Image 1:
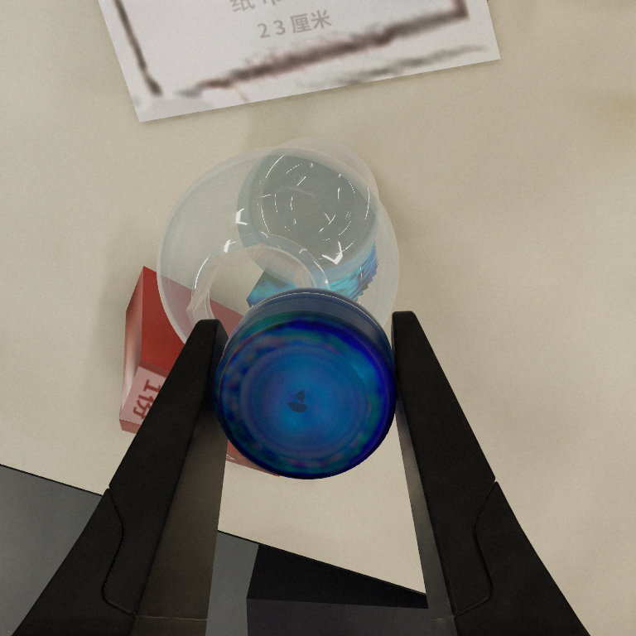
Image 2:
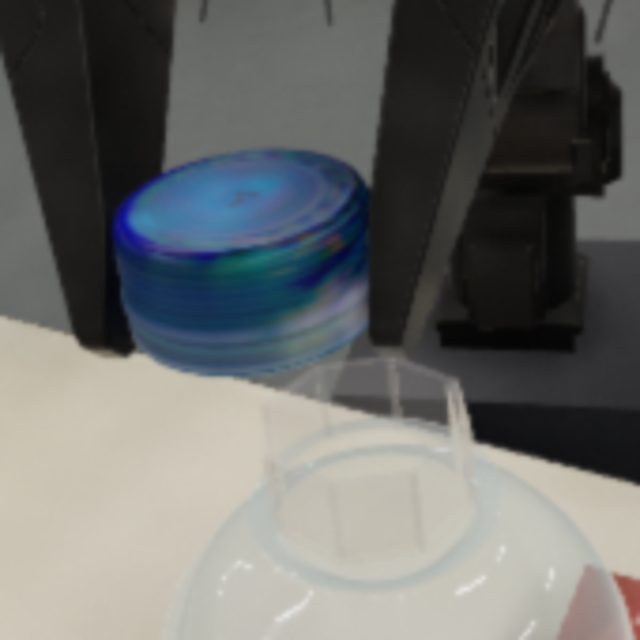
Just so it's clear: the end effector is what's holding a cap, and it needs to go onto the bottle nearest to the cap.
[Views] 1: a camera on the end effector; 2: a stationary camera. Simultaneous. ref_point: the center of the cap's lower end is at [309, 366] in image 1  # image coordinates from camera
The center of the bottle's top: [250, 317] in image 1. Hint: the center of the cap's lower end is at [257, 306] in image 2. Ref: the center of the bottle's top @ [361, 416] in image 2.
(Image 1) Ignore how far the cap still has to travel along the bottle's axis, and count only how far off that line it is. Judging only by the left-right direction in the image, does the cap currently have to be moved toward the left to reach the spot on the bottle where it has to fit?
Yes
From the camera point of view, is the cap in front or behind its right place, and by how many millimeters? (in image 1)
Behind, 0.8 mm
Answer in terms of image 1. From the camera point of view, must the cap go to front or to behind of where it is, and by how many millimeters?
To front, 0.8 mm
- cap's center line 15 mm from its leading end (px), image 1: [303, 402]
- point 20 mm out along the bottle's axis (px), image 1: [231, 353]
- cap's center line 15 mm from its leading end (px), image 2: [239, 201]
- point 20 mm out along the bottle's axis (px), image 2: [344, 278]
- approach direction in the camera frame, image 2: [0.11, 0.88, 0.46]
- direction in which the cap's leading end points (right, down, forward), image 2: [0.12, 0.89, 0.45]
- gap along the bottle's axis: 12.3 mm
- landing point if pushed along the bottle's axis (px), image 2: [271, 385]
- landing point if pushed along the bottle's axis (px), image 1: [314, 344]
